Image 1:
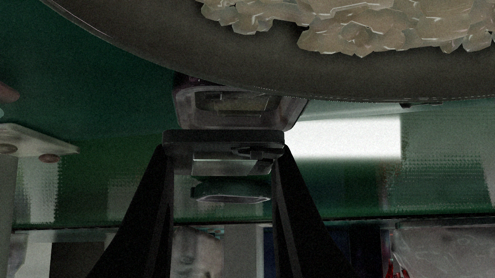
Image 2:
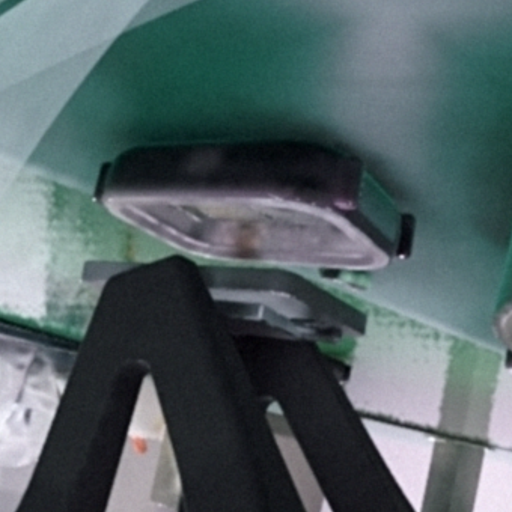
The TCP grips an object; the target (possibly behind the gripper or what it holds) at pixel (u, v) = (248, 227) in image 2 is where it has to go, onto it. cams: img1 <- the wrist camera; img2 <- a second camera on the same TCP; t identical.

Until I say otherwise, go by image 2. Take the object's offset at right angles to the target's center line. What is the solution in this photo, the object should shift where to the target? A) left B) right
B
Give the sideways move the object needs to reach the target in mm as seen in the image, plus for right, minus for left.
+1.4 mm
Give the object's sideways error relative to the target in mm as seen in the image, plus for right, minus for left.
-1.4 mm
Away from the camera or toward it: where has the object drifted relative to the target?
Toward it
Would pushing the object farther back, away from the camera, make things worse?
No
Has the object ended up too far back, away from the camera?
No
